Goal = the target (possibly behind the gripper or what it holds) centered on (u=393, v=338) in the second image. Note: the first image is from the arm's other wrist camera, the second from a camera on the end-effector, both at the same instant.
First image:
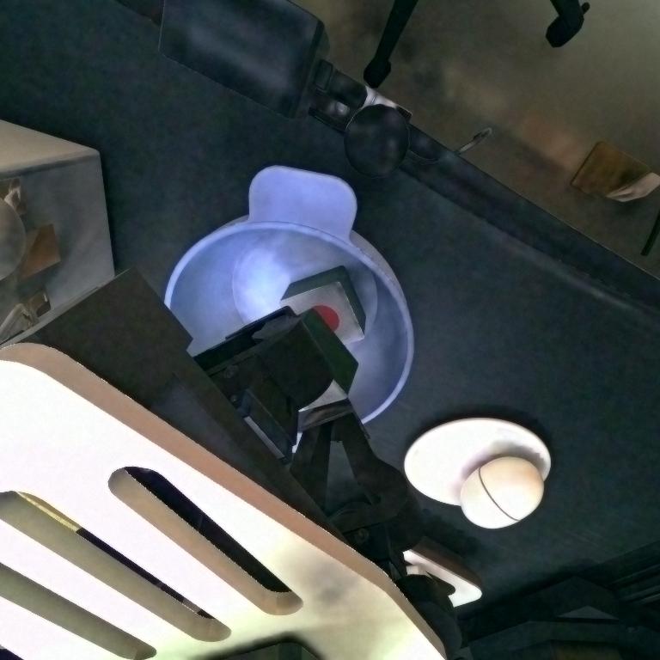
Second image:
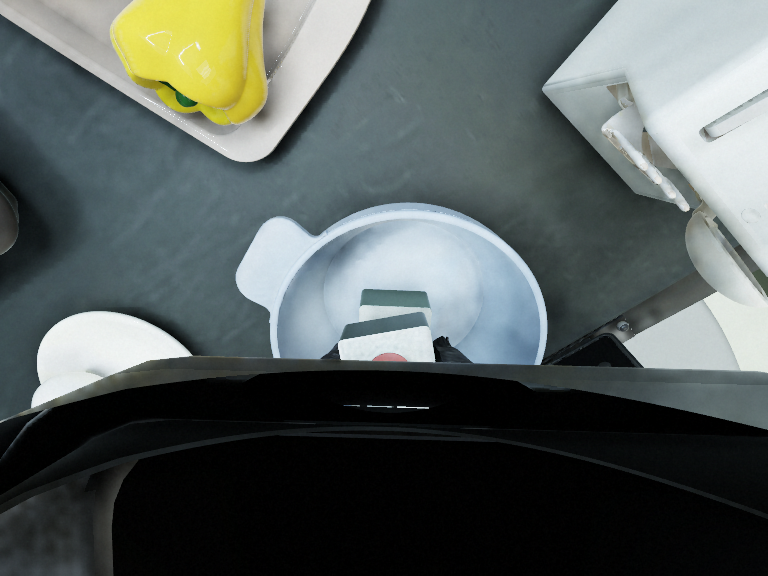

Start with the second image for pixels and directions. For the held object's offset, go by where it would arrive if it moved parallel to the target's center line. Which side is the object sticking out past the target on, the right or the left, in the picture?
left
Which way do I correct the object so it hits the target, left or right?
right
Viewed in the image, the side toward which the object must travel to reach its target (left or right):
Right
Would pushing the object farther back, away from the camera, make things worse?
No
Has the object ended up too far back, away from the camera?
No
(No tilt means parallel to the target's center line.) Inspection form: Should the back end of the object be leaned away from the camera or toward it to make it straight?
The back end should be leaned 11° away from the camera.
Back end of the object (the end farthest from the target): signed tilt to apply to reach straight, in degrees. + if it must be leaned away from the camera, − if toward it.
11°
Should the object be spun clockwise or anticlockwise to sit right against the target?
clockwise
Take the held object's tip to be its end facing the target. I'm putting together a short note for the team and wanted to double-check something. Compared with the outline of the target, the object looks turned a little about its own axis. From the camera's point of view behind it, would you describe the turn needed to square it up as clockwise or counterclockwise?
Clockwise
